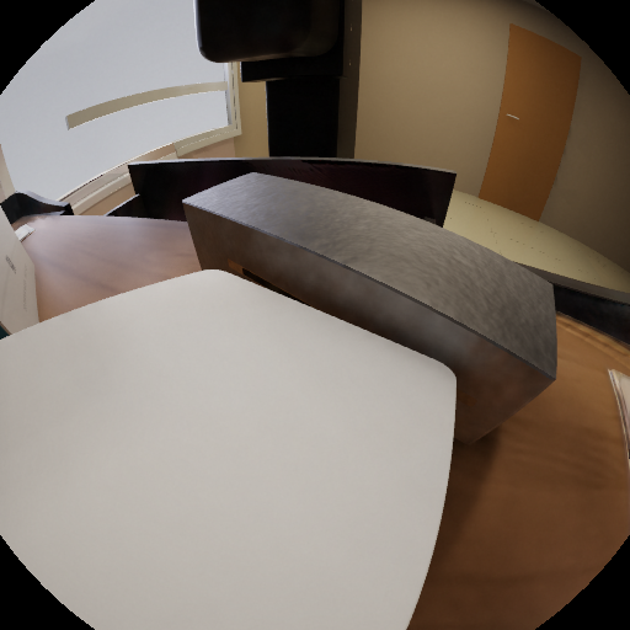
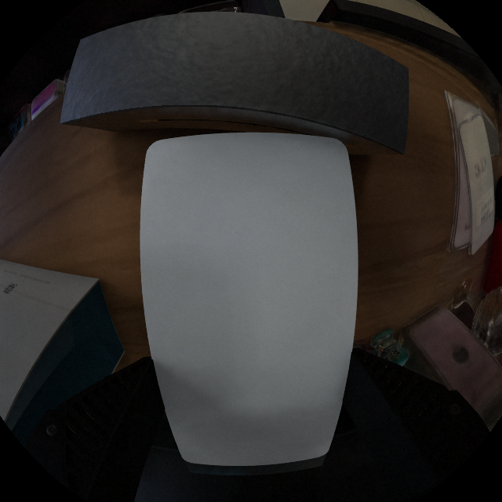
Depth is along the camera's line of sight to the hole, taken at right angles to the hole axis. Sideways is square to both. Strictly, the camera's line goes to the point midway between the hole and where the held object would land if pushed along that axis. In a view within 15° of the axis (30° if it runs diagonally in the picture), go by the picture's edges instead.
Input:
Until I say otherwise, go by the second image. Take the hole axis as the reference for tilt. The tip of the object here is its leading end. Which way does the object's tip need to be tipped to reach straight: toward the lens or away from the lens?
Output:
Toward the lens, by 23°.
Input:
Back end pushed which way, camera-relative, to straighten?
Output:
Away from the camera.
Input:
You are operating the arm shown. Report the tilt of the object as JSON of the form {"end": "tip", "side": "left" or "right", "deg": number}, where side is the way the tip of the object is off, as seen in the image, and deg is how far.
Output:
{"end": "tip", "side": "left", "deg": 7}
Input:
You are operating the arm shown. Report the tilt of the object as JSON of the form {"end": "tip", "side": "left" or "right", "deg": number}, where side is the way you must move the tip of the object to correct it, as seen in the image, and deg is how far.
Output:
{"end": "tip", "side": "right", "deg": 7}
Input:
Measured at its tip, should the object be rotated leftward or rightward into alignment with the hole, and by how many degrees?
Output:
Rightward, 7°
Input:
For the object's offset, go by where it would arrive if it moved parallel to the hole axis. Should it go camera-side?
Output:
No.
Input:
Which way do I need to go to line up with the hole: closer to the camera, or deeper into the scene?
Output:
Deeper into the scene.
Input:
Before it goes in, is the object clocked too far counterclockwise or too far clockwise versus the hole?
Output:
counterclockwise
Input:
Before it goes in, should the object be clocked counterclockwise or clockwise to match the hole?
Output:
clockwise
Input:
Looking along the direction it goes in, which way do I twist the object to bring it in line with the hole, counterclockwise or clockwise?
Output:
Twist it 2° clockwise.
